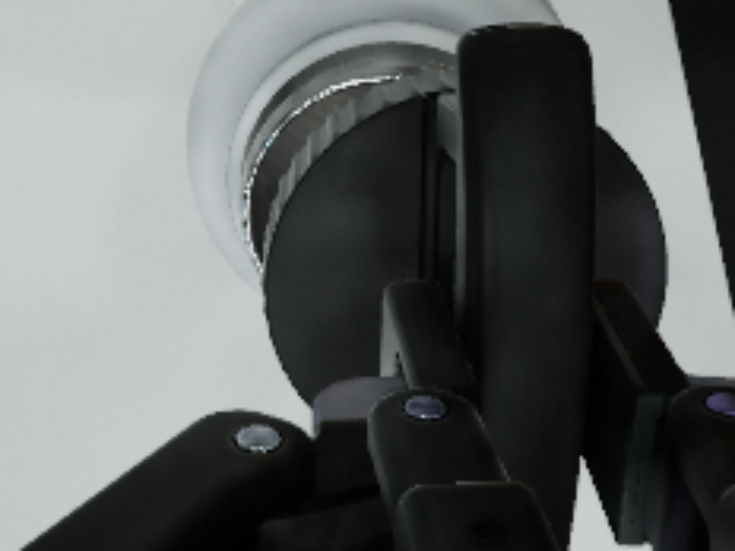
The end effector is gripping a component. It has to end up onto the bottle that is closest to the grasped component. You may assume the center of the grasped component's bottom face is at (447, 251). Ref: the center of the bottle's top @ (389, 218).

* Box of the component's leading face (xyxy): [264, 66, 628, 416]
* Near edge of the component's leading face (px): (436, 67)
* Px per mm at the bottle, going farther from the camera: 4.8
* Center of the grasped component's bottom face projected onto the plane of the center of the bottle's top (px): (445, 231)
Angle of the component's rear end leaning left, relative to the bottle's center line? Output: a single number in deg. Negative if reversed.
-6
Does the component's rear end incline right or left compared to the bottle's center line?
Right
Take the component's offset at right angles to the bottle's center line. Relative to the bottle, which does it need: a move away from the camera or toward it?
toward
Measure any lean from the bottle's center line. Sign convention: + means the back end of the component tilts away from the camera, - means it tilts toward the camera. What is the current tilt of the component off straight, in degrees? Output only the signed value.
-6
